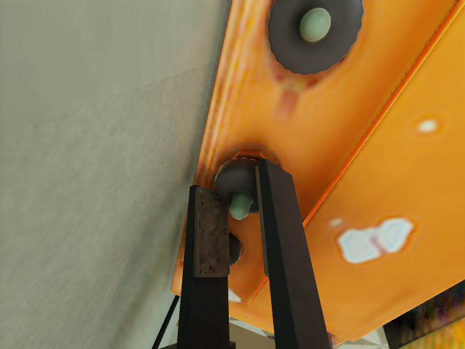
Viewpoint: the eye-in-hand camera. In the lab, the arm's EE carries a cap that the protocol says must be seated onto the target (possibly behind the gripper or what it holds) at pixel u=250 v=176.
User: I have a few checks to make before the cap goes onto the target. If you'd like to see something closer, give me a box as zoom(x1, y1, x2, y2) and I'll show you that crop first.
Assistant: zoom(210, 150, 310, 250)
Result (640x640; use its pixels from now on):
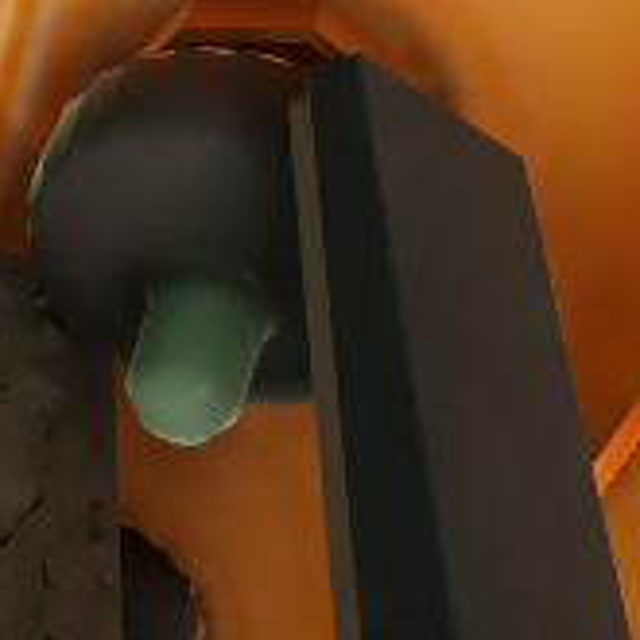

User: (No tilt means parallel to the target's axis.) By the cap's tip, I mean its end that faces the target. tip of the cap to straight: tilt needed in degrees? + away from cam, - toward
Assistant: +11°

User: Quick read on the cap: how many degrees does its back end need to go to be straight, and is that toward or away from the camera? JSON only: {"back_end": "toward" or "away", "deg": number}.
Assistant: {"back_end": "toward", "deg": 11}

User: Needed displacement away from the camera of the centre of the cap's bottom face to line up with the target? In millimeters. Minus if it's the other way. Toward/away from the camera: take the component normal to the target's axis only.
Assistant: 0

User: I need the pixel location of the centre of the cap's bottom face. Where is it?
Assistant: x=243, y=199

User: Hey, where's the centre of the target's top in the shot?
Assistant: x=258, y=164

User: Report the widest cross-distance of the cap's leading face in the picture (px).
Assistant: 408

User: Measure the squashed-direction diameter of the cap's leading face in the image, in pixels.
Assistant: 278

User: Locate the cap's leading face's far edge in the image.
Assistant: x=207, y=319

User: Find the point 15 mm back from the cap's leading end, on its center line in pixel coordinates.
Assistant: x=204, y=327

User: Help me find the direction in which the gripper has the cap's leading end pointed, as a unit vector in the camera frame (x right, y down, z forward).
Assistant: [0.27, -0.67, 0.69]

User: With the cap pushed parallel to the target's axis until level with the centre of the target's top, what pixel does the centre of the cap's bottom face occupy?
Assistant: x=254, y=162

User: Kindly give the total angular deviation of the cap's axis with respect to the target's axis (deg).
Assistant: 11
